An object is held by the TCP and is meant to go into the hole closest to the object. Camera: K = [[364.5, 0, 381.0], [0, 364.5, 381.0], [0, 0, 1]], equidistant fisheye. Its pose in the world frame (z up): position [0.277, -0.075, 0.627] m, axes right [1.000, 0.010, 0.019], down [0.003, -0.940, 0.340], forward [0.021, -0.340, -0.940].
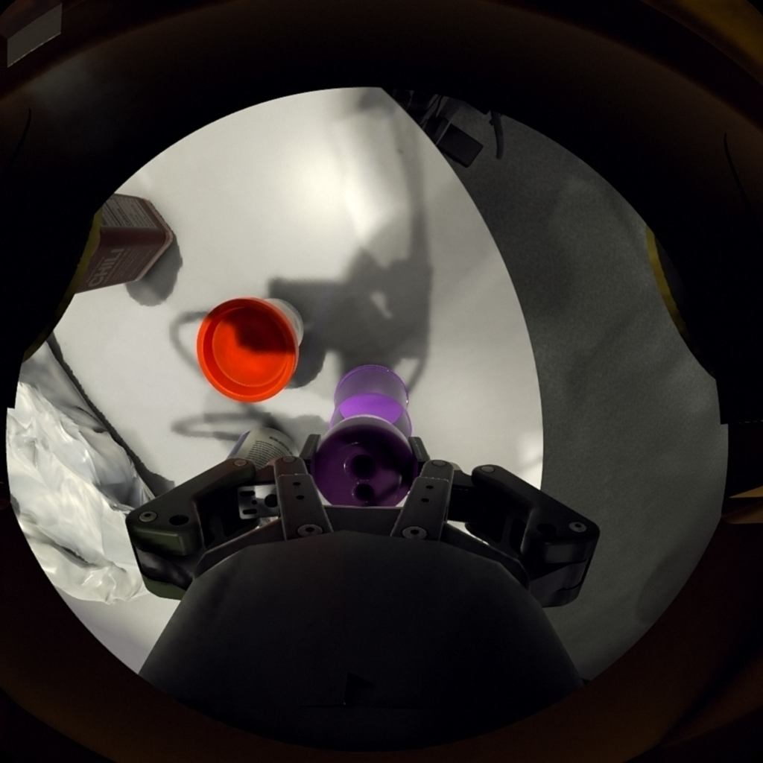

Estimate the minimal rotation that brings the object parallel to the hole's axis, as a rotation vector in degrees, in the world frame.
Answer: [7, -1, 0]
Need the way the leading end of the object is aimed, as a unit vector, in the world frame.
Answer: [-0.01, -0.12, -0.99]
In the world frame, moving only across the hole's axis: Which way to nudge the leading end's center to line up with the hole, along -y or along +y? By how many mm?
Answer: 5 mm +y
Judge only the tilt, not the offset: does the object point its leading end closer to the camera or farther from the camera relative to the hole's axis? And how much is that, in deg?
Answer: 7° farther
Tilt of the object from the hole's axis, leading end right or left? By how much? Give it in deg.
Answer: 0°
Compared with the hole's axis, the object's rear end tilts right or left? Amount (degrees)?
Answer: 0°
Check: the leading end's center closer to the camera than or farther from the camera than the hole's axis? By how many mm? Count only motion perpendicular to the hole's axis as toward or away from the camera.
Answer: 5 mm farther
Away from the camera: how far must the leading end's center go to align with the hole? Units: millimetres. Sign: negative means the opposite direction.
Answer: -5
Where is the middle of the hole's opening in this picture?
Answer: [370, 430]
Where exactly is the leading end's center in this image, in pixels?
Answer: [364, 452]
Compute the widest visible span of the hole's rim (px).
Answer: 78
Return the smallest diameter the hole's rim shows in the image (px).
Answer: 68
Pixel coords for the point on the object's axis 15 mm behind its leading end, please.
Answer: [364, 465]
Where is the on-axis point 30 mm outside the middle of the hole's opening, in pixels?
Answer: [370, 461]
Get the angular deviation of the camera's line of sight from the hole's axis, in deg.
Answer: 28
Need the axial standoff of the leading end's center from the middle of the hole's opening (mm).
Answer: 13
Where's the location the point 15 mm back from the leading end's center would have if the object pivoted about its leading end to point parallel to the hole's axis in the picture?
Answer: [363, 468]
